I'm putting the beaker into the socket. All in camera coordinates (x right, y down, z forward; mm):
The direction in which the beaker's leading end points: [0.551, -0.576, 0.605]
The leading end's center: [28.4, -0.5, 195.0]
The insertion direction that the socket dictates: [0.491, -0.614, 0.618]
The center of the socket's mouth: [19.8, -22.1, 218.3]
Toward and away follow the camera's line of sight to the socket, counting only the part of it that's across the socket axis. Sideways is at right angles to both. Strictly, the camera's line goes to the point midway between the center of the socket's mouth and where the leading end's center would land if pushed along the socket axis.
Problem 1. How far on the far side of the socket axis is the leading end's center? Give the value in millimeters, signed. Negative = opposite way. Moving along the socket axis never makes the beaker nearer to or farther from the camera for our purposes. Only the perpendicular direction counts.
-9.5

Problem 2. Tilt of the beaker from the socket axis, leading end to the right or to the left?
Right

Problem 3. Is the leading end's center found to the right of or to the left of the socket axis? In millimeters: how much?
21.0 mm right
